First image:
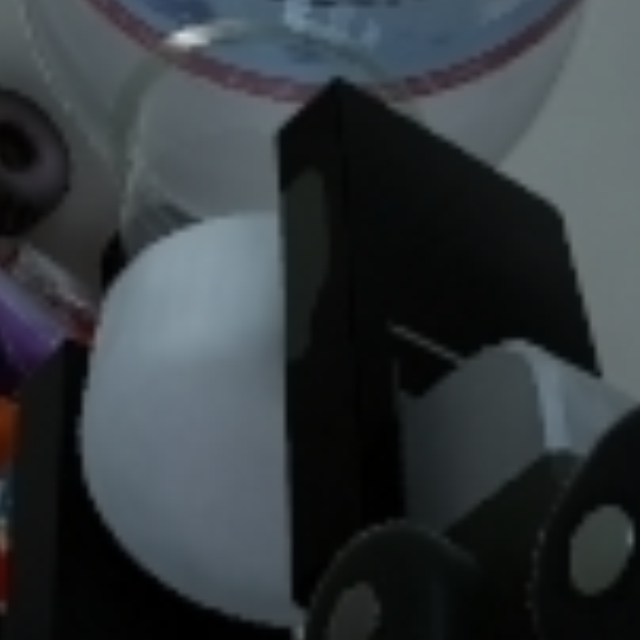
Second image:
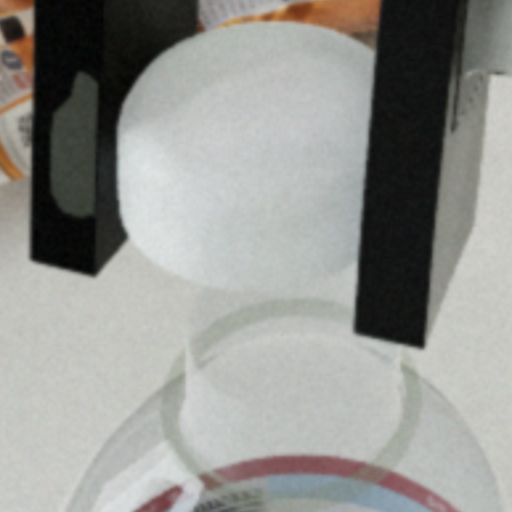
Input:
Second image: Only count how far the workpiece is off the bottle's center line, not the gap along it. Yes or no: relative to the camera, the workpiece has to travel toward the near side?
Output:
Yes

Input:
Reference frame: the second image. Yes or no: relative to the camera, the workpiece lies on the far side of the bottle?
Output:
Yes

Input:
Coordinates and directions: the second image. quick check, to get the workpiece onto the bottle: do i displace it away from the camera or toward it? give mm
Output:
toward the camera, 2.7 mm

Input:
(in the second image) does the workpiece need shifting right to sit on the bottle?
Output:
yes
